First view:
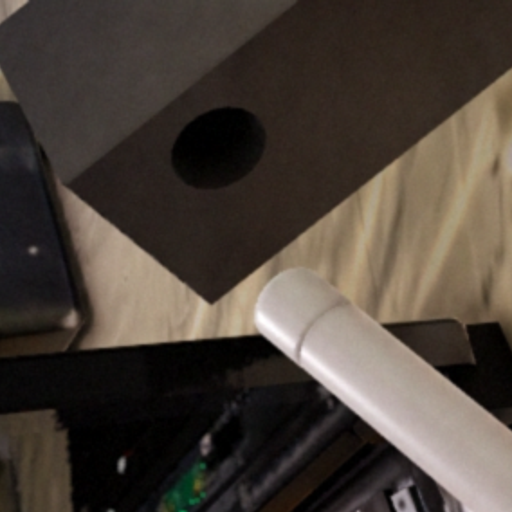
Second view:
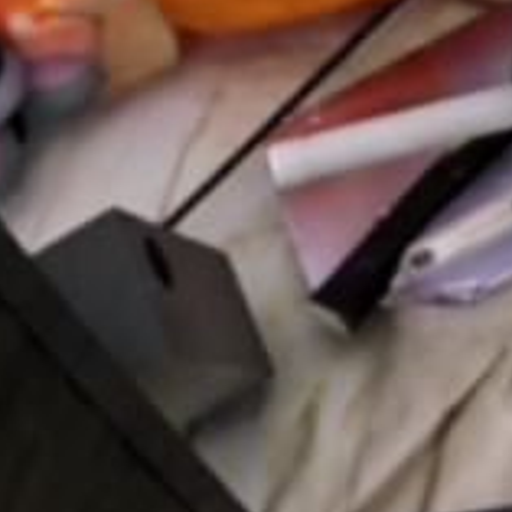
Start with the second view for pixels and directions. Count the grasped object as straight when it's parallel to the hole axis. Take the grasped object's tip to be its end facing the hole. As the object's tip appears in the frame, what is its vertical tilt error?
Tip tilted up
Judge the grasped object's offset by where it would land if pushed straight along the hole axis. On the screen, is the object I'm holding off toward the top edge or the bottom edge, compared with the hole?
top
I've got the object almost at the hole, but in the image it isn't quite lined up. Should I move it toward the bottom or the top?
bottom
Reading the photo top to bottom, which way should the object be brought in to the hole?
Toward the bottom
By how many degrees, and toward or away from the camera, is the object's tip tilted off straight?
11 degrees, toward the camera.
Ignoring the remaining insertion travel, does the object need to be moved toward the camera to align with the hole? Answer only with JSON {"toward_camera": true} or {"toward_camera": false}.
{"toward_camera": false}
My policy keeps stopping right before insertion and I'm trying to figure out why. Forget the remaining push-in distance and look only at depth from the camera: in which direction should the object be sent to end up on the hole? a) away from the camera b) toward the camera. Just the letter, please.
a
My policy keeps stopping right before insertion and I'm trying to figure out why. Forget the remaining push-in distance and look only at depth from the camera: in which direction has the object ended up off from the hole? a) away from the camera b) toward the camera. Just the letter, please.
b
